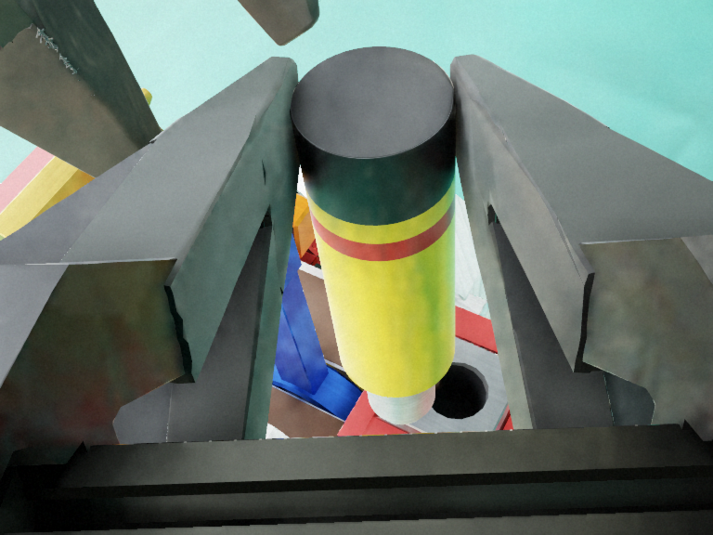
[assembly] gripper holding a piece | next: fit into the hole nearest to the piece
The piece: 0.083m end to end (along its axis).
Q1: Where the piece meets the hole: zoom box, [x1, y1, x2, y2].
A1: [290, 185, 640, 535]
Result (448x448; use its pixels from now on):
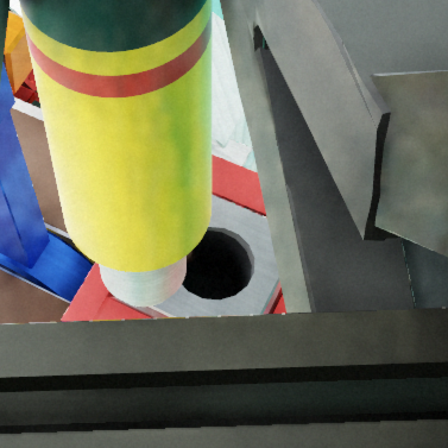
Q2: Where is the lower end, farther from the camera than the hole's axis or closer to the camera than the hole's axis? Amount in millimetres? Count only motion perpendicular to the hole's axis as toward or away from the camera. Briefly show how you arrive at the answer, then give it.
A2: Lower end at (144, 274), hole at (213, 262)
Gap along the axis ≈ 19.0 mm
Pushed straight in, it lands at (151, 321)
Its miss has a component of 53.7 px closer to the camera
Scale that way ≈ 5.11 px/mm
Offset = 53.7 / 5.11 = 10.5 mm
Answer: closer, 10.5 mm
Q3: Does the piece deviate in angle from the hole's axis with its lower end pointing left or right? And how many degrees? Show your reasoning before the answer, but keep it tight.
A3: Lower end at (144, 274)
50 mm back along its center line: (125, 86)
If it were straight, that would be at (117, 102)
The difference has a component of 8.5 px right
At about 7.89 px/mm, that's 8.5 / 7.89 = 1.1 mm
Its tail end leans asin(1.1 / 50) = 1° that way, so its lower end points left
Answer: left, 1°
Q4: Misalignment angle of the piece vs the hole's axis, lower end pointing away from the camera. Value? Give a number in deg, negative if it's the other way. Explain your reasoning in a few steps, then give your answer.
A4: If it were straight, the piece would be seen about 26° from end-on
It's seen about 28° from end-on
Its tail end leans 28 - 26 = 2° farther from the camera, so its lower end points closer to the camera
Answer: -2
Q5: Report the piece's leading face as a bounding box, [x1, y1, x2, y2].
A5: [105, 241, 183, 310]
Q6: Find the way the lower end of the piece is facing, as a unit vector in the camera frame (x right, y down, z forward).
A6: [0.09, 0.60, 0.79]
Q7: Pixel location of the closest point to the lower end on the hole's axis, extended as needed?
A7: (212, 212)
